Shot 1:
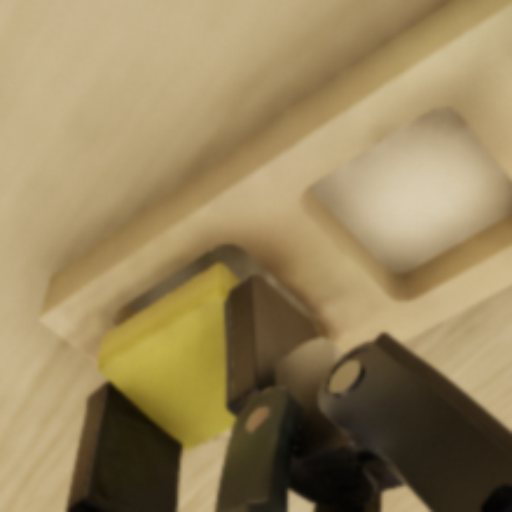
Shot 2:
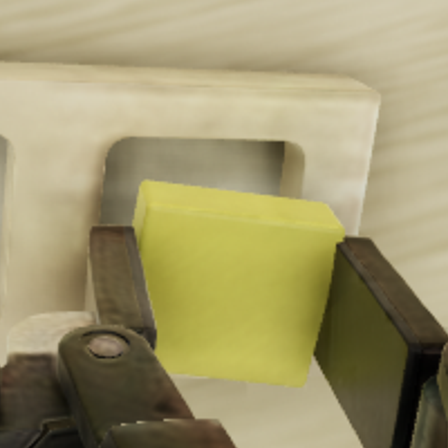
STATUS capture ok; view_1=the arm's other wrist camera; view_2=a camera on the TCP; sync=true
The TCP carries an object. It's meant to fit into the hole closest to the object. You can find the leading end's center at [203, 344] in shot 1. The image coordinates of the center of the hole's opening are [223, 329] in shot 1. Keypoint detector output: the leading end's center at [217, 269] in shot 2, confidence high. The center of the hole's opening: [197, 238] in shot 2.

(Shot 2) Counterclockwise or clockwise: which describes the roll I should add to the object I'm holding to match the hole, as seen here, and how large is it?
Counterclockwise, 4°.

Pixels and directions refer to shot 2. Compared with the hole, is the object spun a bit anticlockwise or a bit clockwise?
clockwise

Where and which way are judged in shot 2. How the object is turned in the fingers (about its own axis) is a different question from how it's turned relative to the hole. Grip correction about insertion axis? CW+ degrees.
-6°

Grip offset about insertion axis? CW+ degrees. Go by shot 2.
+6°

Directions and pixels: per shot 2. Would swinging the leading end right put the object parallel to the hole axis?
no

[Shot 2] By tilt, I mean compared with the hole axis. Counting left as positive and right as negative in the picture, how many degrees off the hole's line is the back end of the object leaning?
7°

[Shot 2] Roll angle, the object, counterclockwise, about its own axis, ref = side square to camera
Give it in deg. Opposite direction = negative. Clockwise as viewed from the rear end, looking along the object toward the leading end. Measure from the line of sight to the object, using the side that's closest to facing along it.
-31

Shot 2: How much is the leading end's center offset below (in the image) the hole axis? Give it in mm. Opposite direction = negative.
3.4
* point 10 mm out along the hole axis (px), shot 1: [220, 363]
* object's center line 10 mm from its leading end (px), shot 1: [202, 375]
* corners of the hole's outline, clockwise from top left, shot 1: [104, 318], [230, 237], [341, 340], [217, 407]
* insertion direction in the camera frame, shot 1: [0.06, -0.70, 0.71]
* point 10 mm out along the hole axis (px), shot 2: [215, 260]
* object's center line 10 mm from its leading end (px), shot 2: [228, 297]
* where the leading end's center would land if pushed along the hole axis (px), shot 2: [206, 256]
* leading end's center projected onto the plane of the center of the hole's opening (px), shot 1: [205, 325]

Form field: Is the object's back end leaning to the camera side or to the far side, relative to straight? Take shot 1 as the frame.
The back end leans 8° to the camera side.

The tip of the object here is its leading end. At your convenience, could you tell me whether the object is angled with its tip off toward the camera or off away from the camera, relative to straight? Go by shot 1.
Away
